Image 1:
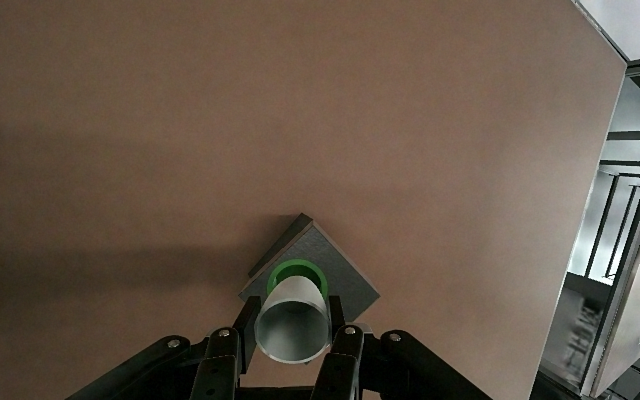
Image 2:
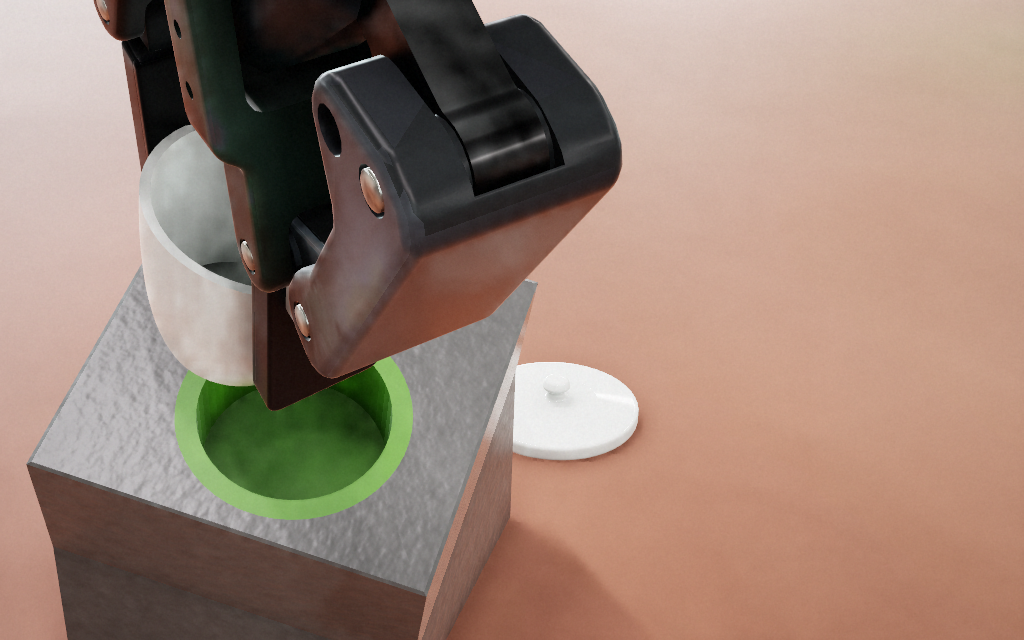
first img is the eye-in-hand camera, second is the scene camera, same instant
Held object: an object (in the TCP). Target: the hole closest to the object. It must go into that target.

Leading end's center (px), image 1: [297, 292]
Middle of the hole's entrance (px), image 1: [297, 289]
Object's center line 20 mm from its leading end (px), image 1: [295, 312]
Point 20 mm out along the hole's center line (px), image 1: [295, 299]
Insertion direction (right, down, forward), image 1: [-0.02, -0.04, 1.00]
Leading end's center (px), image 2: [233, 330]
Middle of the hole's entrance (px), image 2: [295, 412]
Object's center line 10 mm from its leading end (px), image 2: [242, 297]
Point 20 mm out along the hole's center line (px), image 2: [295, 363]
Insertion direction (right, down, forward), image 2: [-0.13, 0.56, 0.82]
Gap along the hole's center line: 36.5 mm
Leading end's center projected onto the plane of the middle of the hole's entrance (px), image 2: [239, 425]
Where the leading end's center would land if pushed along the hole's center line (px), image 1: [300, 275]

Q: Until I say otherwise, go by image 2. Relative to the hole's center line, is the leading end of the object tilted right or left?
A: Left

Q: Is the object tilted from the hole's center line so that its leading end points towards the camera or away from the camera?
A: Towards

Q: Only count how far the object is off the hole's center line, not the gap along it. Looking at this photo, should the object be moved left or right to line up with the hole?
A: It should be moved right.

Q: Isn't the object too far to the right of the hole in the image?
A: No

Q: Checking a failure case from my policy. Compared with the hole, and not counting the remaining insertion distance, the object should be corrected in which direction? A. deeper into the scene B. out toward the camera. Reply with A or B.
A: A

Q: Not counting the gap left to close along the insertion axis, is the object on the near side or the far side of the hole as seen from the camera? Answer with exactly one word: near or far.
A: near
